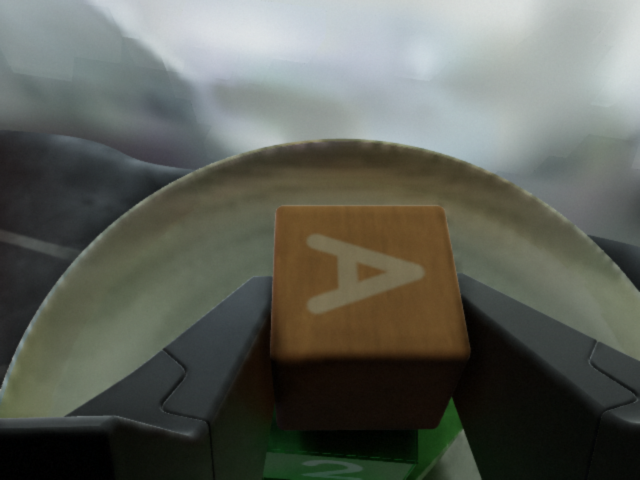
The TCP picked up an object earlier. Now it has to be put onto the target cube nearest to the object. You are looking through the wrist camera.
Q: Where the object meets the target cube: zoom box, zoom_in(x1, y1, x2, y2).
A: zoom_in(220, 150, 550, 480)
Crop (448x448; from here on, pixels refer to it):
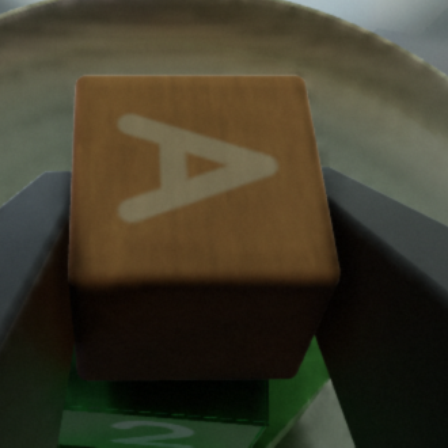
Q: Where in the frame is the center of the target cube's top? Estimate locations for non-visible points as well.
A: (161, 306)
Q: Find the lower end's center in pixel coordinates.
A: (182, 283)
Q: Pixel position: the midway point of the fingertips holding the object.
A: (171, 207)
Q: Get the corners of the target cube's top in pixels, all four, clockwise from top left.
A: (66, 200), (269, 215), (270, 427), (39, 409)
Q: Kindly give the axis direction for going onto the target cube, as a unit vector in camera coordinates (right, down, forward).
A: [-0.01, 0.51, 0.86]
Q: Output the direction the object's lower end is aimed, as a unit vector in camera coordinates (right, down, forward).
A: [-0.02, 0.61, 0.79]
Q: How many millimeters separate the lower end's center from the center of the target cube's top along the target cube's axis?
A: 2.7 mm
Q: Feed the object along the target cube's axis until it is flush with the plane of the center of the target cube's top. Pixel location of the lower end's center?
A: (180, 289)
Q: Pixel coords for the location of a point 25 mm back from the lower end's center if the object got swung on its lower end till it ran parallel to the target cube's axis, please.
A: (194, 209)
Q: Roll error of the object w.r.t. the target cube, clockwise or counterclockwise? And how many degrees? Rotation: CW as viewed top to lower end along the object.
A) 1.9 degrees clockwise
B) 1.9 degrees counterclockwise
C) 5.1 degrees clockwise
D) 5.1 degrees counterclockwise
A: D
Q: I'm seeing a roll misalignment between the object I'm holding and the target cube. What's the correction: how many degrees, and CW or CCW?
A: 5.1° CW
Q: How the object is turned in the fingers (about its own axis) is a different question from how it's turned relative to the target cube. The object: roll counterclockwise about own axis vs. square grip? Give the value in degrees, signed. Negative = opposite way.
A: -0.9
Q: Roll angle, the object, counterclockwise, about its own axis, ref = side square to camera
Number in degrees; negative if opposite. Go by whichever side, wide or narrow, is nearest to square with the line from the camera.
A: 9.9
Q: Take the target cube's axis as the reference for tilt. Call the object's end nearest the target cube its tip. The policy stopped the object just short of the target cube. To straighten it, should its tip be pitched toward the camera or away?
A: Its tip should be pitched away from the camera.
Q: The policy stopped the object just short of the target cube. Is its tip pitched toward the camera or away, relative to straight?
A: Its tip is pitched toward the camera.
